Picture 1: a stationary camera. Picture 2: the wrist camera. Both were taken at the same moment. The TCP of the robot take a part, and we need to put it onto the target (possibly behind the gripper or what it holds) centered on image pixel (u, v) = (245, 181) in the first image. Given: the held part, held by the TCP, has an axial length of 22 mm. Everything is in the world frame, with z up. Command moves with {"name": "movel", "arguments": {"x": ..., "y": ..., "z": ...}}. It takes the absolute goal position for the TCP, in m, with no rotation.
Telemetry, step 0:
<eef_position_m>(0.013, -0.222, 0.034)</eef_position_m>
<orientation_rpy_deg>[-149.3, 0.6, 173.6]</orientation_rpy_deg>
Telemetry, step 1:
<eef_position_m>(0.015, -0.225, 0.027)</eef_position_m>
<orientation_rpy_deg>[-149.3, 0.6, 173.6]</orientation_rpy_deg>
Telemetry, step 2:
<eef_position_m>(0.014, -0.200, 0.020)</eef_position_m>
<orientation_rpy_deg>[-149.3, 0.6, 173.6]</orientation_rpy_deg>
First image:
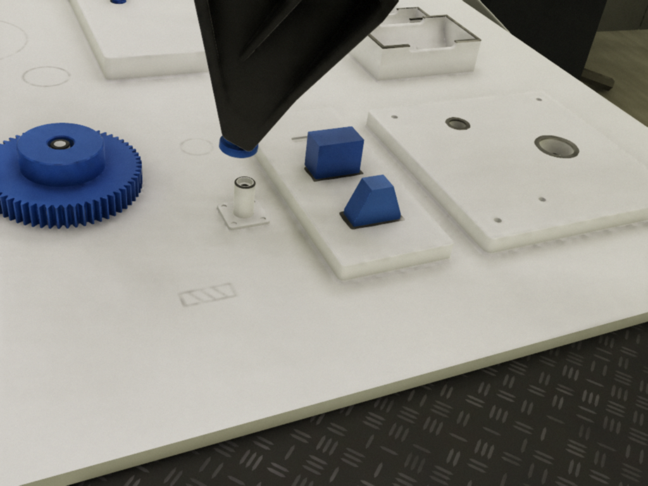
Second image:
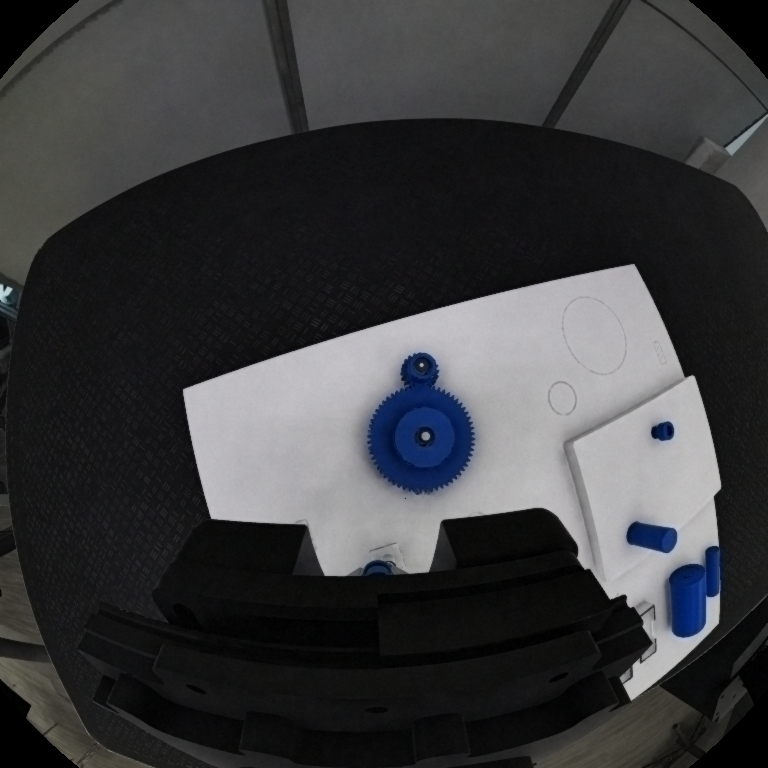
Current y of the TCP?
-0.200

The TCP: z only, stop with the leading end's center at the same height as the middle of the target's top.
{"name": "movel", "arguments": {"x": 0.014, "y": -0.200, "z": 0.001}}

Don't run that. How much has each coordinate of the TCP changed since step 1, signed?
(-0.001, 0.025, -0.007)
